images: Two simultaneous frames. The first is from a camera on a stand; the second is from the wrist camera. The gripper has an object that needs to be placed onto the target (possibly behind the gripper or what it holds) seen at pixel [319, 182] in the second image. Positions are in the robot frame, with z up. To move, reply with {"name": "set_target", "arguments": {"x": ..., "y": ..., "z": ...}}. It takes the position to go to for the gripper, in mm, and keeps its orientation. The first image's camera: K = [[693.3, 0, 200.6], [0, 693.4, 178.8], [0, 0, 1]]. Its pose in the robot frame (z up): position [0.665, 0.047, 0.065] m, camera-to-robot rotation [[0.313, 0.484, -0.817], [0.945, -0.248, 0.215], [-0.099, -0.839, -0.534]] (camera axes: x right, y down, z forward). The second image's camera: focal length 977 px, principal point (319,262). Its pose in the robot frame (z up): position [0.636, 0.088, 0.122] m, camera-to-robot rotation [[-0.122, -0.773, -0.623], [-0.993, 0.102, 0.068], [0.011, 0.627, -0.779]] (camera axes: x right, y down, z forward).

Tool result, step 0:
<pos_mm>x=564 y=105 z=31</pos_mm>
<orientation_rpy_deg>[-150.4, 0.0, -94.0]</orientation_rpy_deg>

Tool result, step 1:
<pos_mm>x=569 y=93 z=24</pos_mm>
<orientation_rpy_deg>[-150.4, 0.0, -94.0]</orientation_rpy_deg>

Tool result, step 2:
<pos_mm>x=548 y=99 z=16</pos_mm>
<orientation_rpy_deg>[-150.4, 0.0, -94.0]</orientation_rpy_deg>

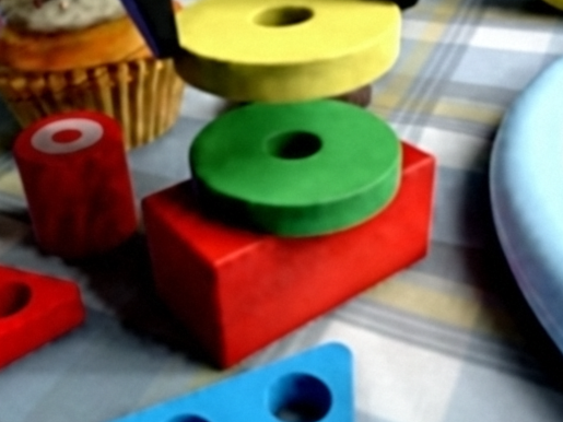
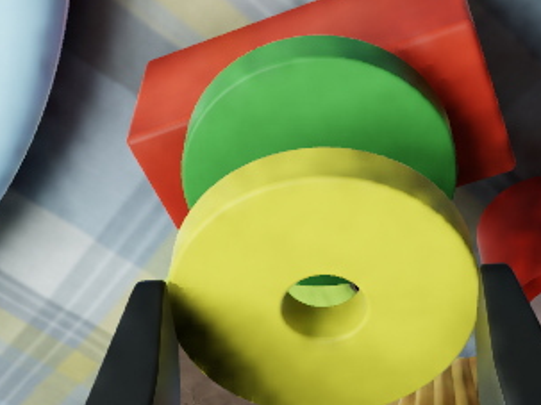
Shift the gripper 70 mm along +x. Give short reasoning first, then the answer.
Now at x=548 y=99 z=16
Move by x=70 y=0 z=0
x: 548 + 70 = 618
y: 99 + 0 = 99
z: 16 + 0 = 16
Final answer: {"name": "set_target", "arguments": {"x": 618, "y": 99, "z": 16}}
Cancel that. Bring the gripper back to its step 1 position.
{"name": "set_target", "arguments": {"x": 569, "y": 93, "z": 24}}
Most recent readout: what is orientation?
[-150.4, 0.0, -94.0]
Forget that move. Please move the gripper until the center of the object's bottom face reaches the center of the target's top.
{"name": "set_target", "arguments": {"x": 551, "y": 99, "z": -3}}
